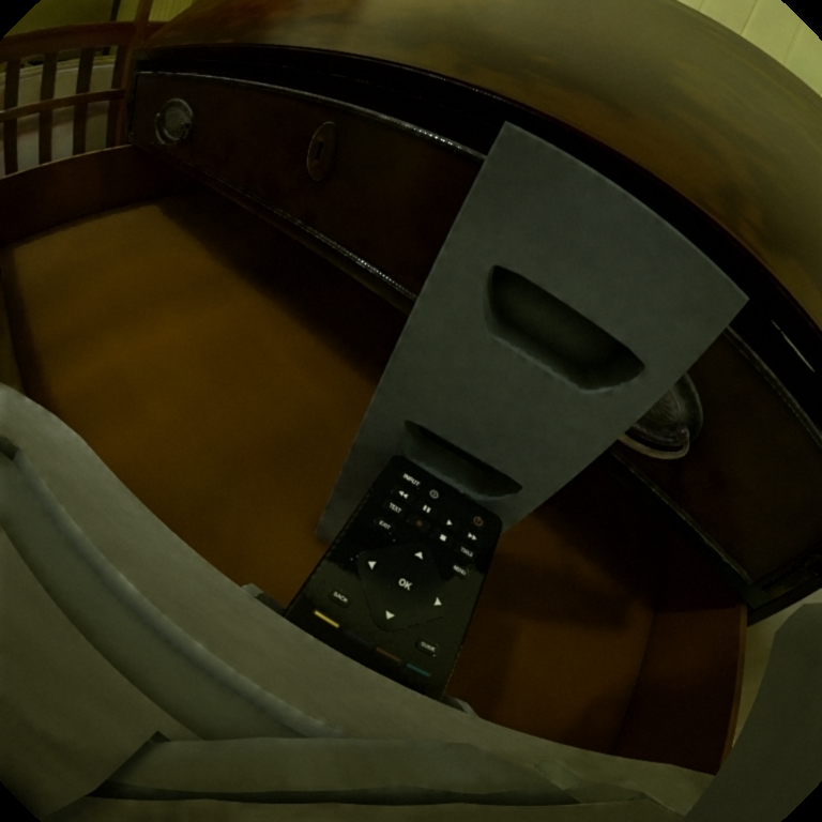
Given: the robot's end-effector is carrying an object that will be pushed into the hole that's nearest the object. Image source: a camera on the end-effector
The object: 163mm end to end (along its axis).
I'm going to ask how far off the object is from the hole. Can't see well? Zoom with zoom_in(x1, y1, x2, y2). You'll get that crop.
zoom_in(250, 300, 630, 680)
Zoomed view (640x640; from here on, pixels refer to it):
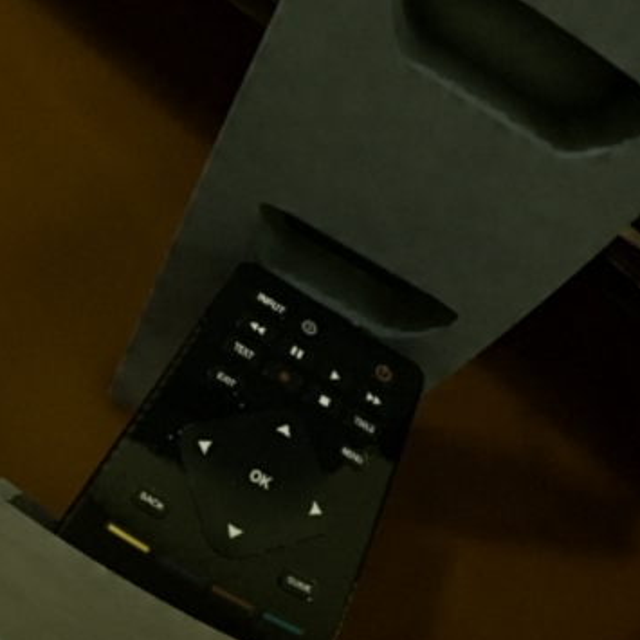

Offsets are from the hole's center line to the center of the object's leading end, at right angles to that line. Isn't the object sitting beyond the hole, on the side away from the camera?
Yes

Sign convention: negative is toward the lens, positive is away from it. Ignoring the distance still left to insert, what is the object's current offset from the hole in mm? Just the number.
14

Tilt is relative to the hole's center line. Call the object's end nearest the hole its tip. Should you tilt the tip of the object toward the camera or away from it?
toward

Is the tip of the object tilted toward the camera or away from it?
away
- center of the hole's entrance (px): [345, 282]
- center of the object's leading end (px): [322, 332]
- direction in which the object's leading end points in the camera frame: [0.38, -0.52, 0.77]
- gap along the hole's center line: 7 mm
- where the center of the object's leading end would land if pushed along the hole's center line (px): [329, 313]
